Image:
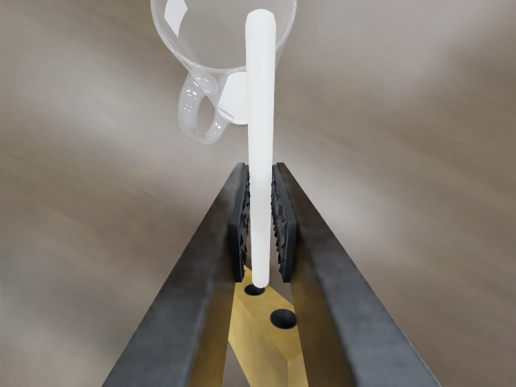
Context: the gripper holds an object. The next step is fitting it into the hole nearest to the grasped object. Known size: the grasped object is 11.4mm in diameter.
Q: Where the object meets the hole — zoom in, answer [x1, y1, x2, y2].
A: [210, 220, 310, 320]
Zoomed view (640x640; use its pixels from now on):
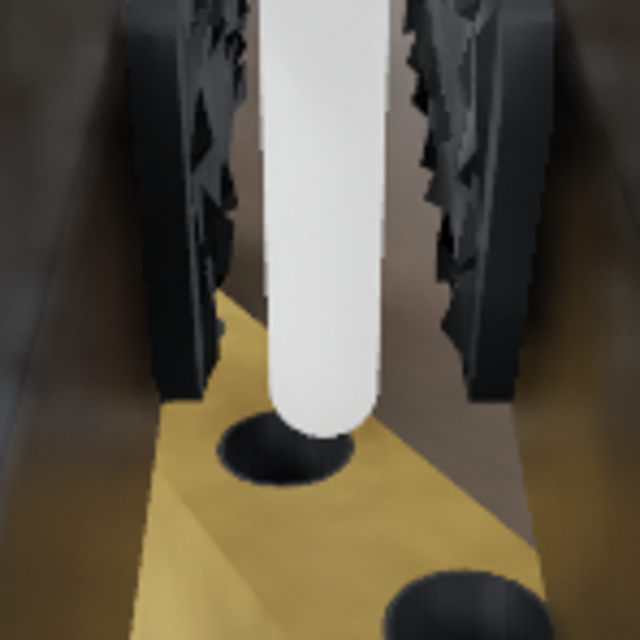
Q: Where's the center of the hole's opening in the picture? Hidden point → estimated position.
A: (285, 445)
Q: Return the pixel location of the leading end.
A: (323, 391)
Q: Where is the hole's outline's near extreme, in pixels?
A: (285, 483)
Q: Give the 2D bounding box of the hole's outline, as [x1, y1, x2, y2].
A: [222, 412, 348, 483]
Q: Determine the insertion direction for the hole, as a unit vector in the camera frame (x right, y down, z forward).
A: [0.02, 1.00, 0.00]
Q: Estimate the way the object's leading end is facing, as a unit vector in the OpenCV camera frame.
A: [0.01, 0.90, 0.43]
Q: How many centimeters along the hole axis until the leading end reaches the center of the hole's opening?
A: 0.45 cm
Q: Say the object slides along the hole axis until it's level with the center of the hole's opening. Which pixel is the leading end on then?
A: (324, 433)
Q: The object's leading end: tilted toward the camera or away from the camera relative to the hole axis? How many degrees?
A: away, 25°
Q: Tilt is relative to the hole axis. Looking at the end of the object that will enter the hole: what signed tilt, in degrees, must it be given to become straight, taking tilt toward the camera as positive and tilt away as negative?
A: 25°
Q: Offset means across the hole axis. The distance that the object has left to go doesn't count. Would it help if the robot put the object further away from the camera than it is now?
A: No
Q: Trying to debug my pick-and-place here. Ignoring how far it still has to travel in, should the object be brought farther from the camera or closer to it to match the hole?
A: Closer
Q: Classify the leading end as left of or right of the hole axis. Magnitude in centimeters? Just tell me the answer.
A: right, 0.41 cm
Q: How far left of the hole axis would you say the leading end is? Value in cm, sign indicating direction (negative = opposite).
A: -0.41
